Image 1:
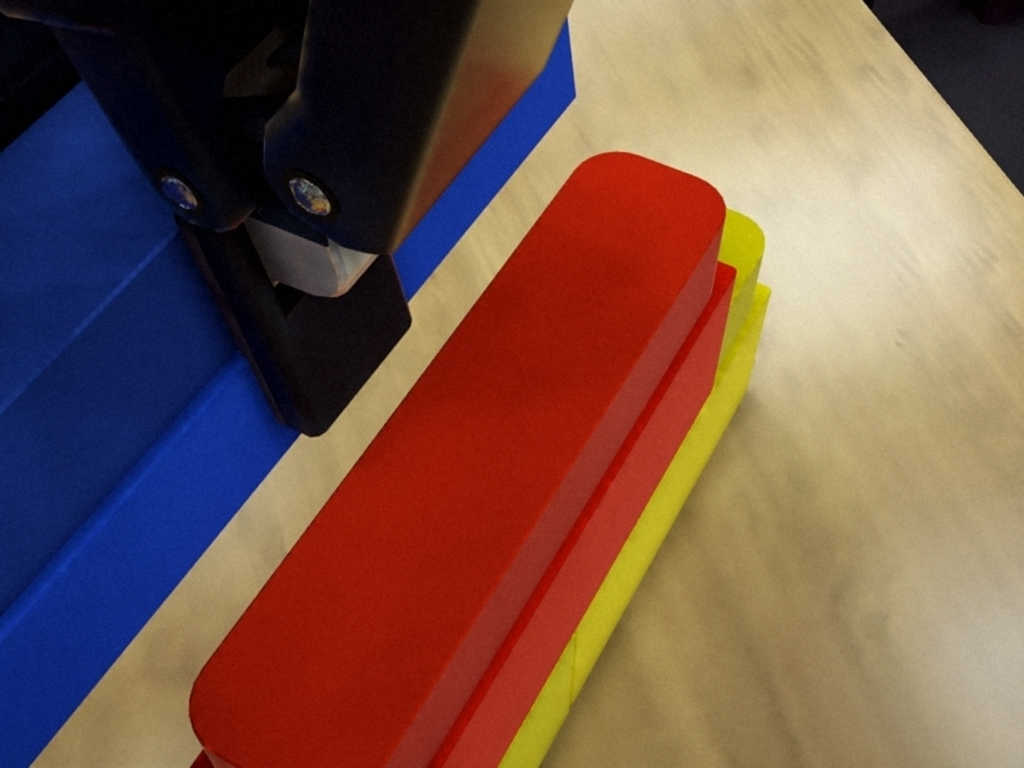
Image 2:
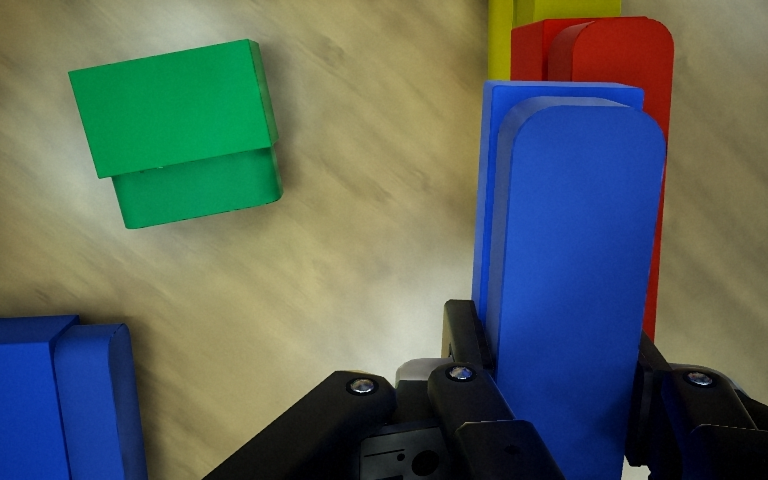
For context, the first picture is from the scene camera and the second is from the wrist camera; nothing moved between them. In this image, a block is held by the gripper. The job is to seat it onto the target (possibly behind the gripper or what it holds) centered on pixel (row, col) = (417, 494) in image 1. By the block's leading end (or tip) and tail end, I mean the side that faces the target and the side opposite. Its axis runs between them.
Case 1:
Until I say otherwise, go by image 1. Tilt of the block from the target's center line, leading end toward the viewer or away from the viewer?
Toward
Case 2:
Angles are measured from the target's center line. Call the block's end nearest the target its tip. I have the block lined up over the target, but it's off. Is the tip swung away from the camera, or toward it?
Toward the camera.
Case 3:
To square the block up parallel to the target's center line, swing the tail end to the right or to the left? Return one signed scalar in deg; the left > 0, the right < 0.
-7
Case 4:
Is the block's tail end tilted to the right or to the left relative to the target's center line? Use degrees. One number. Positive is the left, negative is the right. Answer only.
7
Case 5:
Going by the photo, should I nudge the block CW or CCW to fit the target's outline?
Nudge it 3° CCW.
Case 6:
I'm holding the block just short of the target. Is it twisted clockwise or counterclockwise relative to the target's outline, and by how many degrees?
Clockwise, 3 degrees.
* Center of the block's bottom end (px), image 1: (250, 347)
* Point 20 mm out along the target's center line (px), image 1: (491, 333)
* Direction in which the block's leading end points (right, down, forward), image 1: [0.13, 0.60, 0.79]
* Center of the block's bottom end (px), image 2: (529, 331)
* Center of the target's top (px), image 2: (613, 247)
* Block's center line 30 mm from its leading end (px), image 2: (552, 389)
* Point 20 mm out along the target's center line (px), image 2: (644, 266)
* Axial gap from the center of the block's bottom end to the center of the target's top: 18.1 mm
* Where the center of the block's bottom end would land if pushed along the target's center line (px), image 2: (512, 308)
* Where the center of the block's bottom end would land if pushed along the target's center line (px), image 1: (271, 422)
